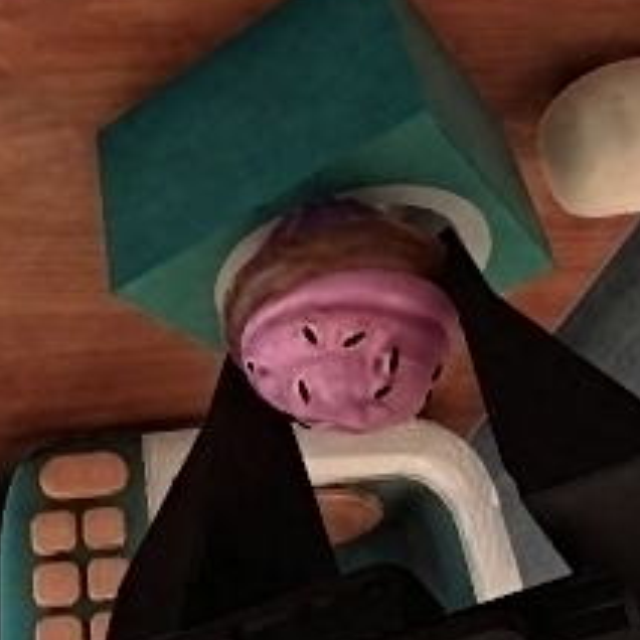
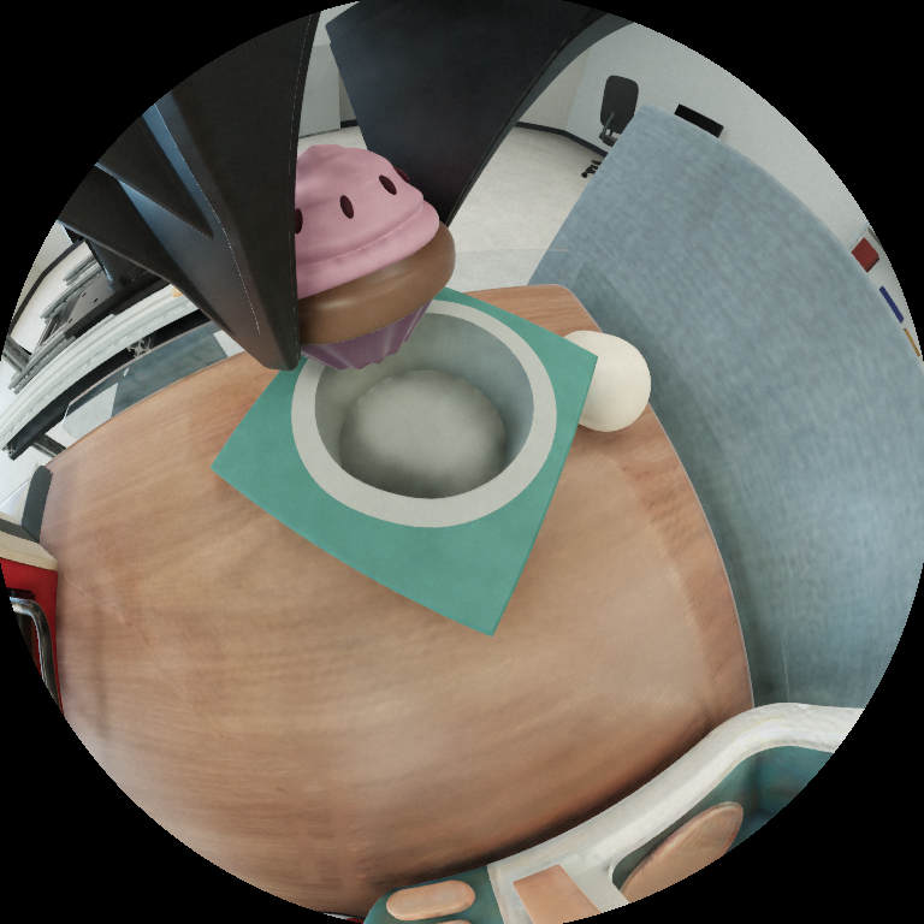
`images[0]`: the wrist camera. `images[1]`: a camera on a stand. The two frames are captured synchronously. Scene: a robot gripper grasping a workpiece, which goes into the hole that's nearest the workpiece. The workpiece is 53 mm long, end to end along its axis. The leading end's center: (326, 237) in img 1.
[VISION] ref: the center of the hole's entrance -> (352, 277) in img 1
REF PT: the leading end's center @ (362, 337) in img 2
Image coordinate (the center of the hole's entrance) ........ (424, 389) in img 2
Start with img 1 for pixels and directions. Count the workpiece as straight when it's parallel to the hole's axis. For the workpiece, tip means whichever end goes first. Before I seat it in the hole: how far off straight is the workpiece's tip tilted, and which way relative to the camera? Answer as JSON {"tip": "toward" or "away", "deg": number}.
{"tip": "away", "deg": 8.7}
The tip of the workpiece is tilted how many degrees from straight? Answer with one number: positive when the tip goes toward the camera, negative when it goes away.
-8.7°
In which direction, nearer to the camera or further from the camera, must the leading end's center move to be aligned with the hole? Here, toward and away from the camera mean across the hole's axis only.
further
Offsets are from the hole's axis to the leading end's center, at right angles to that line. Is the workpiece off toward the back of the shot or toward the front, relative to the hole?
Toward the front
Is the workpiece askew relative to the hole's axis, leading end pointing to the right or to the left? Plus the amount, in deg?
right, 1.7 deg
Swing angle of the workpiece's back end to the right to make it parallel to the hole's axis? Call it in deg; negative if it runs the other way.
1.7
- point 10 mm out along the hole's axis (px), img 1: (360, 310)
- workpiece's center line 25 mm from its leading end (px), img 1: (343, 319)
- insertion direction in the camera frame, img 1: [-0.13, -0.85, 0.51]
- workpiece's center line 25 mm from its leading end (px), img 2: (340, 259)
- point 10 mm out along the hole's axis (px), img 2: (425, 365)
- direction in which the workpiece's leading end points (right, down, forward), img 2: [0.00, 0.45, 0.89]
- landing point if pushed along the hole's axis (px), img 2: (364, 343)
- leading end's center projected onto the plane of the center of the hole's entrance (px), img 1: (324, 228)
